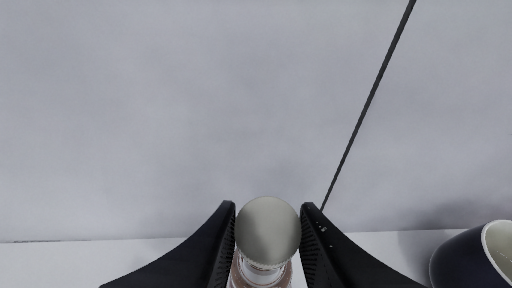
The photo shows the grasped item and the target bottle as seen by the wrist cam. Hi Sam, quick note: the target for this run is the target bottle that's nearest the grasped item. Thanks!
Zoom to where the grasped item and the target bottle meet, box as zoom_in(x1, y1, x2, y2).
zoom_in(200, 158, 330, 288)
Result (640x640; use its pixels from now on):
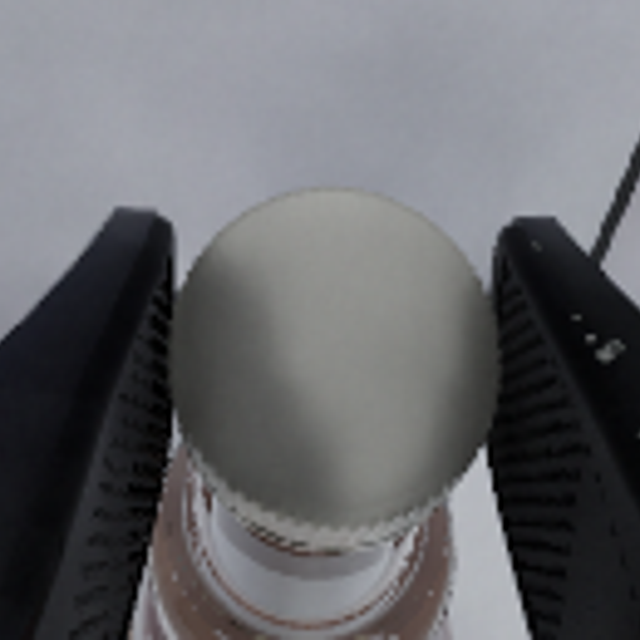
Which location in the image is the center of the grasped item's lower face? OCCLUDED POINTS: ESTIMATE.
[328, 380]
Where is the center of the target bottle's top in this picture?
[313, 449]
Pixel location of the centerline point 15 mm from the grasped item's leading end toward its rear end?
[334, 343]
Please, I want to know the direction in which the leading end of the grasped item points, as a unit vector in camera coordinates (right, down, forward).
[0.00, 0.55, 0.84]
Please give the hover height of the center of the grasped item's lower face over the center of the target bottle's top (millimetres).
9 mm
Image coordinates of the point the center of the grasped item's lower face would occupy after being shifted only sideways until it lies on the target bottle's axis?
[318, 415]
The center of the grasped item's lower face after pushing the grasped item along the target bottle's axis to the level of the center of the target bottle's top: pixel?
[322, 415]
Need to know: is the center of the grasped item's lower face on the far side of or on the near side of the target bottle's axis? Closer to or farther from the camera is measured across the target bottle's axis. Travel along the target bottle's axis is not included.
far side
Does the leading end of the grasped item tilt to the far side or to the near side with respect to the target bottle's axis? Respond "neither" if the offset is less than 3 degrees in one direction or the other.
far side
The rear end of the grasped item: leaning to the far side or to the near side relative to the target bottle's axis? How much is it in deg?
near side, 12 degrees
